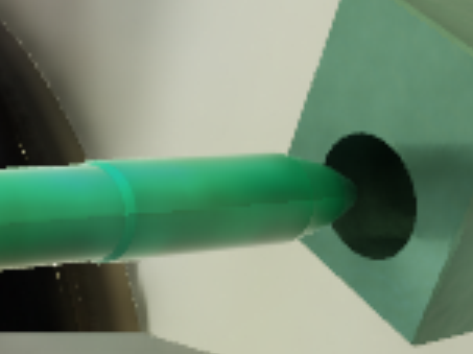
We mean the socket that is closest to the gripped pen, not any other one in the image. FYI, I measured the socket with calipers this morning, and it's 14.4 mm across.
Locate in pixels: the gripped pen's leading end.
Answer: (347, 192)
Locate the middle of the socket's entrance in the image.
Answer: (367, 196)
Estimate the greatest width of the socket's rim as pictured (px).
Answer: 130
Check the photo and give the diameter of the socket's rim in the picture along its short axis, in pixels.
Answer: 91
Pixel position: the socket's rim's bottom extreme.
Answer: (382, 260)
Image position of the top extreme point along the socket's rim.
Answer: (351, 133)
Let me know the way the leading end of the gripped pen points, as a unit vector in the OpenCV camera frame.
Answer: [0.78, 0.03, 0.63]
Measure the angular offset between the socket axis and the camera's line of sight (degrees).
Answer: 46.6
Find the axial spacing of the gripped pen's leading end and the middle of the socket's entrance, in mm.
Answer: 1
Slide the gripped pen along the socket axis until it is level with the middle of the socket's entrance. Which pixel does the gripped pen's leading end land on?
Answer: (354, 191)
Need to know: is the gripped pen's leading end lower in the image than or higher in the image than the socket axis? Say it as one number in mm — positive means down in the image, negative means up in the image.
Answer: -1
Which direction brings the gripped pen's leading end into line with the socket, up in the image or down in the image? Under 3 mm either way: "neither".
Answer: neither
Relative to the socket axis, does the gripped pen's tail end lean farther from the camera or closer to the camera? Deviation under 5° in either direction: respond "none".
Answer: Closer
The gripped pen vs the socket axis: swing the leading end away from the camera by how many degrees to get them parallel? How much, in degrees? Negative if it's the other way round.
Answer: -13.4
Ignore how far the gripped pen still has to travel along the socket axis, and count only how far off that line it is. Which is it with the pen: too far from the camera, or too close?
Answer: Too far from the camera, 2 mm.
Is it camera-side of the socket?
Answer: No.
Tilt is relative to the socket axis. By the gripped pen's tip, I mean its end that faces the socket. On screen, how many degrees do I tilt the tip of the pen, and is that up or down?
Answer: 3.6°, up
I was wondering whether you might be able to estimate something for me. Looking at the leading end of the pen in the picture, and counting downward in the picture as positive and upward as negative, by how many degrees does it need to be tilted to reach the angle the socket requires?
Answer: -3.6°
